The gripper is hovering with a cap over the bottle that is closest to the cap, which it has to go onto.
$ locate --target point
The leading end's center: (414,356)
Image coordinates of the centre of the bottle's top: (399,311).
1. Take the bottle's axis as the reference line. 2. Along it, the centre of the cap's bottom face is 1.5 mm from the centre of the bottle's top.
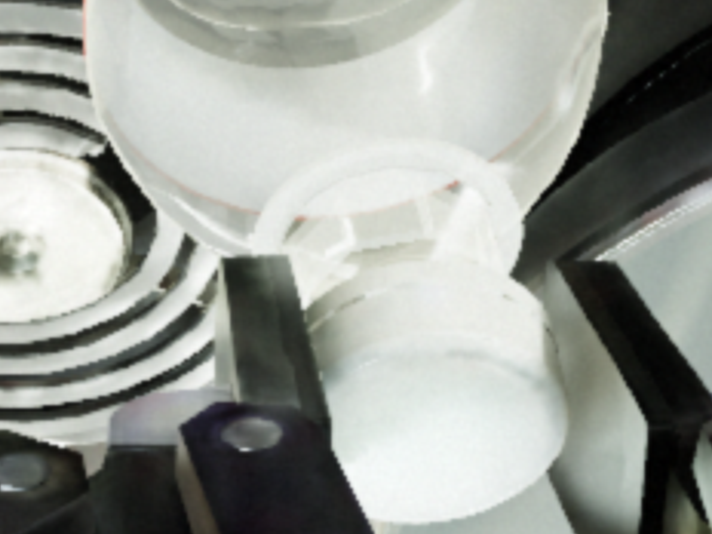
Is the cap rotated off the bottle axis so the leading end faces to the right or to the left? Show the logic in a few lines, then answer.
Leading end at (414,356)
10 mm back along its center line: (429,430)
If it were straight, that would be at (431,429)
The difference has a component of 2.7 px to the left
At about 10.22 px/mm, that's 2.7 / 10.22 = 0.3 mm
Its rear end leans asin(0.3 / 10) = 2° that way, so its leading end points to the right
Answer: Right
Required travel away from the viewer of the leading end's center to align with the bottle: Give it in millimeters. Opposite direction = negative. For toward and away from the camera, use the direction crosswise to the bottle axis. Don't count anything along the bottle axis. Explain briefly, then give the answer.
Leading end at (414,356), bottle at (399,311)
Gap along the axis ≈ 1.5 mm
Pushed straight on, it lands at (412,346)
Its miss has a component of 37.4 px away from the viewer
Scale that way ≈ 6.75 px/mm
Offset = 37.4 / 6.75 = 5.5 mm
Answer: -5.5
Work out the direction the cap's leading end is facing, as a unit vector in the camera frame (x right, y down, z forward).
[0.01, -0.63, 0.77]
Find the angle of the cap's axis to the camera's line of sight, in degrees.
47
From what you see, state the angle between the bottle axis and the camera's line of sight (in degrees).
45
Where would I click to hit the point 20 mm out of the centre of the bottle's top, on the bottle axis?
(435,461)
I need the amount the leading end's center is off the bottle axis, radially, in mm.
5.6
